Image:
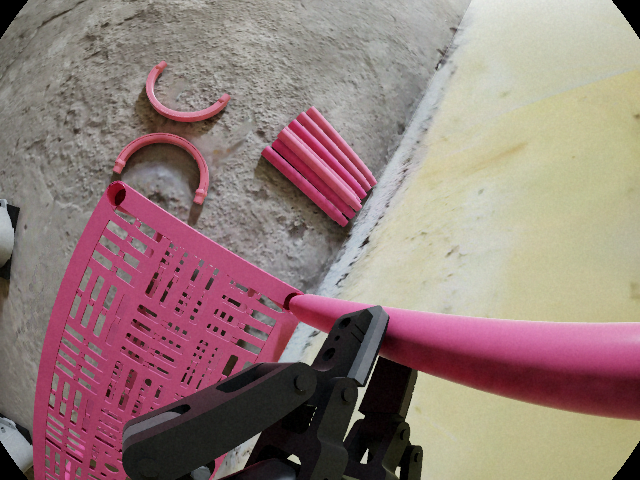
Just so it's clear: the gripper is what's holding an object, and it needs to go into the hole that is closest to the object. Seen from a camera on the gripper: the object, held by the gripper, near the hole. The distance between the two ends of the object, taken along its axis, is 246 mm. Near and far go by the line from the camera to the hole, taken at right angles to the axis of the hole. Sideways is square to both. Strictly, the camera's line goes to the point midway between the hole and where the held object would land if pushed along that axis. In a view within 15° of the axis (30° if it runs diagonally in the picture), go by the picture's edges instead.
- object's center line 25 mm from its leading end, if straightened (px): [306, 310]
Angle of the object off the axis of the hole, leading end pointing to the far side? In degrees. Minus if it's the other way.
-1
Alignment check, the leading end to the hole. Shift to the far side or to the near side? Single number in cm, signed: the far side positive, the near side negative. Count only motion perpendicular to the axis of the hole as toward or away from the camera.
-0.1
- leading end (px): [298, 305]
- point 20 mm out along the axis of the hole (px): [301, 307]
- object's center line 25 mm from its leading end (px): [308, 308]
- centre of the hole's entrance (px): [294, 303]
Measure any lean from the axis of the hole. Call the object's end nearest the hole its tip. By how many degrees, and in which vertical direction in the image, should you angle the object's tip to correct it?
4° up
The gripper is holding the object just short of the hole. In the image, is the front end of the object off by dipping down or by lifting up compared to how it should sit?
down
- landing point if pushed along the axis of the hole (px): [295, 303]
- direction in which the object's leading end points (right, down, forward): [-0.42, 0.12, 0.90]
